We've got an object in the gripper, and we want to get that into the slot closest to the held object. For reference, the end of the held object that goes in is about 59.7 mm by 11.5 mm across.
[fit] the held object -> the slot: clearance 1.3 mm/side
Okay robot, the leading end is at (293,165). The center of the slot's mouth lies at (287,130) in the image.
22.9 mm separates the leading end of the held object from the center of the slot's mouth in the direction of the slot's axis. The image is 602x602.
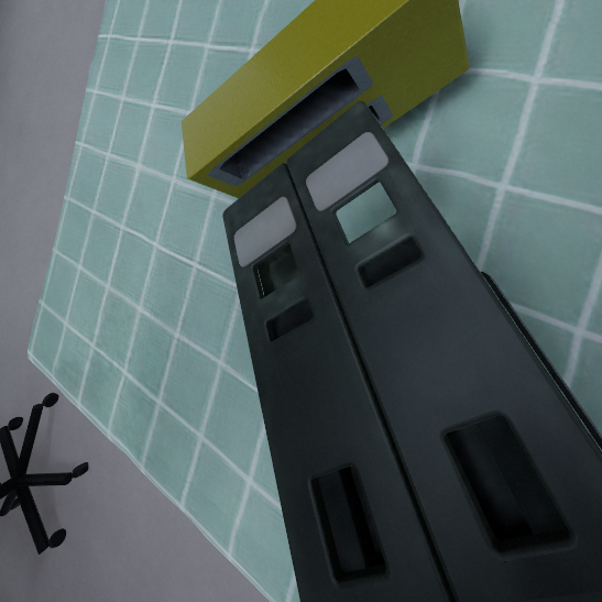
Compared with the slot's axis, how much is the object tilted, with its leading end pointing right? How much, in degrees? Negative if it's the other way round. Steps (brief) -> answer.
Leading end at (293,165)
50 mm back along its center line: (357,324)
If it were straight, that would be at (352,326)
The difference has a component of 5.1 px right
At about 4.32 px/mm, that's 5.1 / 4.32 = 1.2 mm
Its rear end leans asin(1.2 / 50) = 1° that way, so its leading end points left
So: -1
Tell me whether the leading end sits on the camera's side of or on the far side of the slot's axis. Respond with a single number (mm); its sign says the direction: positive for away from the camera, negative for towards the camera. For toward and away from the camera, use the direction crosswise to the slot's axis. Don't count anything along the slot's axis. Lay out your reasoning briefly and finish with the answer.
Leading end at (293,165), slot at (287,130)
Gap along the axis ≈ 22.9 mm
Pushed straight in, it lands at (276,118)
Its miss has a component of 14.6 px towards the camera
Scale that way ≈ 1.97 px/mm
Offset = 14.6 / 1.97 = 7.4 mm
So: -7.4
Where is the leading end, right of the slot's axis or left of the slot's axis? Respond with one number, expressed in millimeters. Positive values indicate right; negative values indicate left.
-2.3
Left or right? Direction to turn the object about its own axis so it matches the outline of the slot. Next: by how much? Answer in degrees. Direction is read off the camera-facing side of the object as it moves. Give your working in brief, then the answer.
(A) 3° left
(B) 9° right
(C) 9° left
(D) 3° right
Across its leading end, its midline runs from (232,214) to (368,106)
Matched to the slot, that would run from (229,213) to (370,109)
So it's rolled about 3° left
So: D
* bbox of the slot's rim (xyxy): [217, 66, 361, 180]
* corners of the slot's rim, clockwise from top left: (217,167), (344,66), (361,91), (243,180)
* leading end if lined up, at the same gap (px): (304,175)
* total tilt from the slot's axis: 1°
